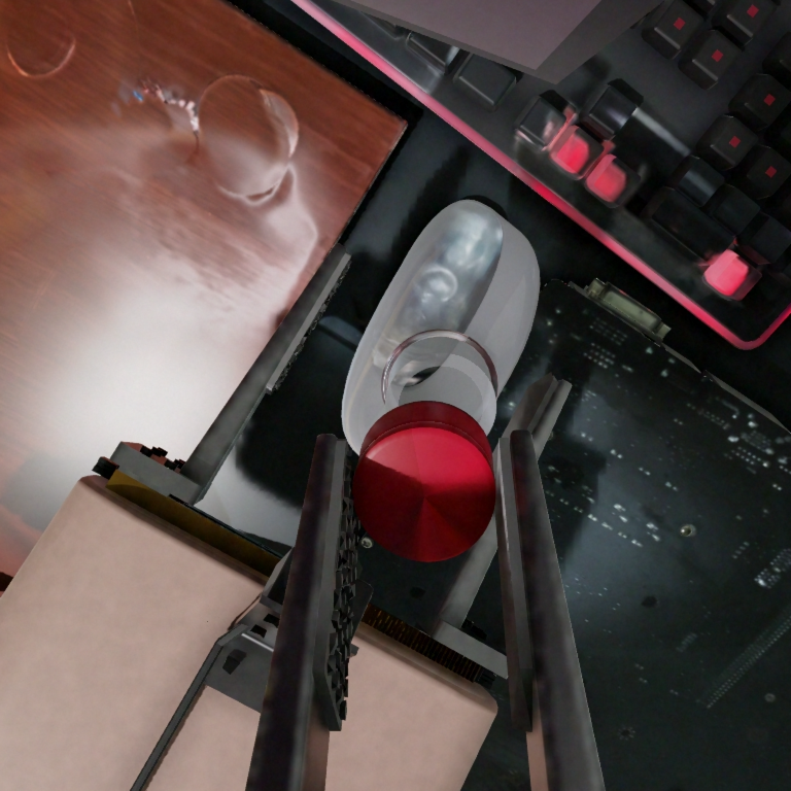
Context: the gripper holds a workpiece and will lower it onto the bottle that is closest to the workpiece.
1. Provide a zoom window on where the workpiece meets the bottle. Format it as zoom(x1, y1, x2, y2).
zoom(180, 260, 550, 630)
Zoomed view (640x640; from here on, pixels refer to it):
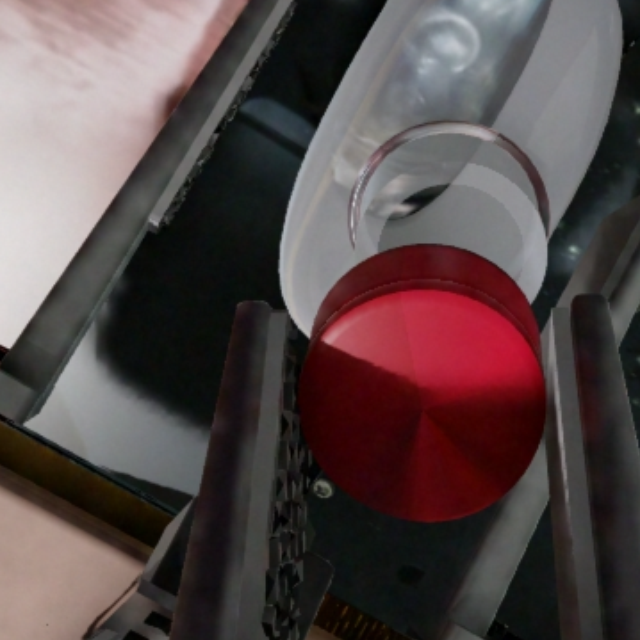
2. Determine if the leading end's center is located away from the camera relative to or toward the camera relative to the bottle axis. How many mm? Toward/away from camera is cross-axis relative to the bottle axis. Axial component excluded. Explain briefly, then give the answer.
Leading end at [426, 355], bottle at [450, 255]
Gap along the axis ≈ 3.3 mm
Pushed straight on, it lands at [426, 346]
Its miss has a component of 91.0 px away from the camera
Scale that way ≈ 7.21 px/mm
Offset = 91.0 / 7.21 = 12.6 mm
=> away, 12.6 mm
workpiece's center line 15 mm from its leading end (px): [423, 400]
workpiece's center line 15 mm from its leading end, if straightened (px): [426, 400]
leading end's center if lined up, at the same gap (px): [451, 262]
